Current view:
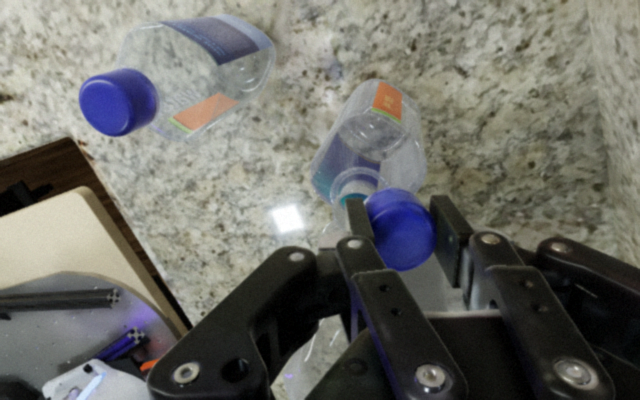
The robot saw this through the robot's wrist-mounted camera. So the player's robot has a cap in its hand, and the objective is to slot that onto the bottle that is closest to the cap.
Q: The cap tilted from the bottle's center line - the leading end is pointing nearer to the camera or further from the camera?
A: Further
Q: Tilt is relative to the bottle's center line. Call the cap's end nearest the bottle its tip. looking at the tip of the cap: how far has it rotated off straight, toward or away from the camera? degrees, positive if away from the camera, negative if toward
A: +12°
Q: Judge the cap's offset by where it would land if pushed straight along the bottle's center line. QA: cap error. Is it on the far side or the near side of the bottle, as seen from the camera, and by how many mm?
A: Near side, 6.8 mm
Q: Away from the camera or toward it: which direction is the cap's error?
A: Toward the camera.
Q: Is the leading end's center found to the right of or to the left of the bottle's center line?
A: Right
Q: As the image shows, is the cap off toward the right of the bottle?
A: Yes
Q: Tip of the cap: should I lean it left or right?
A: Right.
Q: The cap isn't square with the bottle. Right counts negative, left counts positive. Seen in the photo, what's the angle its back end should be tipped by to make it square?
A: 10°
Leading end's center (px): [390, 220]
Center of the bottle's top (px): [357, 212]
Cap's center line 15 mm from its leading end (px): [397, 232]
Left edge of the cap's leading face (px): [356, 217]
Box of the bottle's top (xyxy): [331, 189, 383, 234]
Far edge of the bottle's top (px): [354, 234]
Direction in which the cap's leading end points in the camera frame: [-0.01, -0.27, 0.96]
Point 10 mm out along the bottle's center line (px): [355, 222]
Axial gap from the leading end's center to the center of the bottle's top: 0.0146 m
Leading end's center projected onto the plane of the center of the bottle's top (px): [391, 205]
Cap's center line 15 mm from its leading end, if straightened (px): [389, 238]
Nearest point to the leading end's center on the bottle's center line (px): [353, 227]
